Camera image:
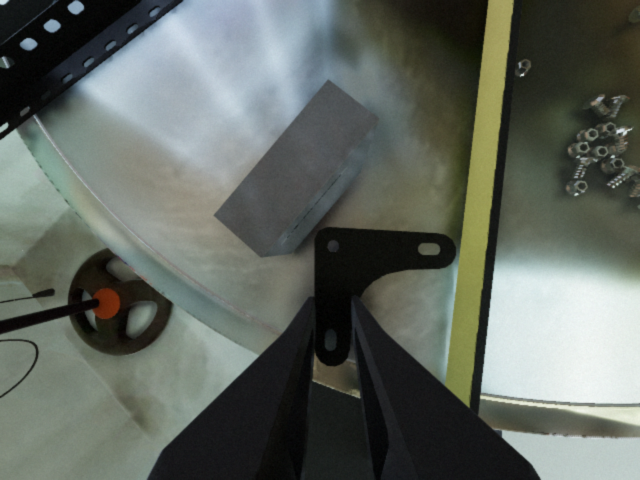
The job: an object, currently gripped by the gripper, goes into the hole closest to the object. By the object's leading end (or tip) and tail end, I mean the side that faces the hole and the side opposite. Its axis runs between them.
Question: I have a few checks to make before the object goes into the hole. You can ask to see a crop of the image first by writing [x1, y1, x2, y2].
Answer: [200, 180, 430, 410]
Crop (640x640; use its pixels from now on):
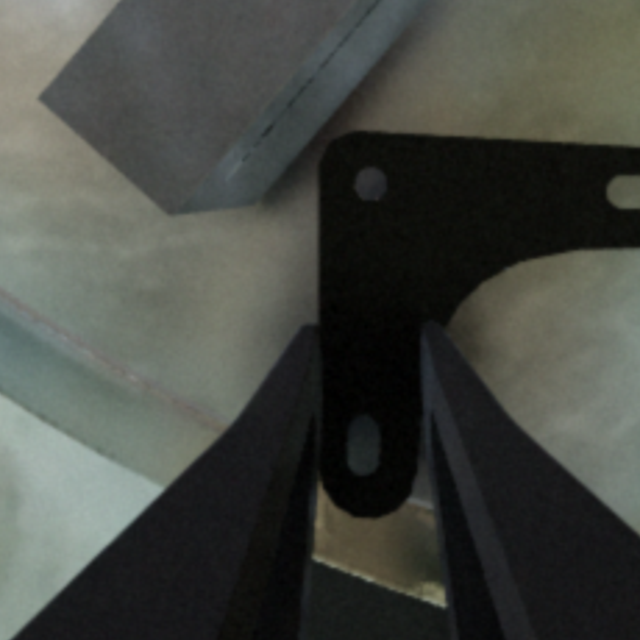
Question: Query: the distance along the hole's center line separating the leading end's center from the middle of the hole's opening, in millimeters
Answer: 11
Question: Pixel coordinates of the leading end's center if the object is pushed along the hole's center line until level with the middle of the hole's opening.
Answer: x=288, y=105
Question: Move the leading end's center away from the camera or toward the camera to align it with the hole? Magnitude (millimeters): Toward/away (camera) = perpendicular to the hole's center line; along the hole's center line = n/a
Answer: Hard to tell from this view: probably between 3 mm toward and 8 mm away. I'd look again from closer, or from another side.
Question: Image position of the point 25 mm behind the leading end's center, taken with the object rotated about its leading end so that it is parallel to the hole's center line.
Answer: x=429, y=225
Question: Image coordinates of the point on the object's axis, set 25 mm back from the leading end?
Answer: x=419, y=235
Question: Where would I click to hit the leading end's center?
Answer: x=330, y=141
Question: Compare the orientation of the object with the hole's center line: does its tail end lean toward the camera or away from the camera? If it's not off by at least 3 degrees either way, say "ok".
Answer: ok
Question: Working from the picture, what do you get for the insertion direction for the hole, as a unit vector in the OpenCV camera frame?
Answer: [-0.76, -0.65, 0.08]
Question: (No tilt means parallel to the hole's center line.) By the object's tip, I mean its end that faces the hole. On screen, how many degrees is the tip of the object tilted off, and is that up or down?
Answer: 6°, up
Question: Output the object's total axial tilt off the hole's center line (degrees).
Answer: 7
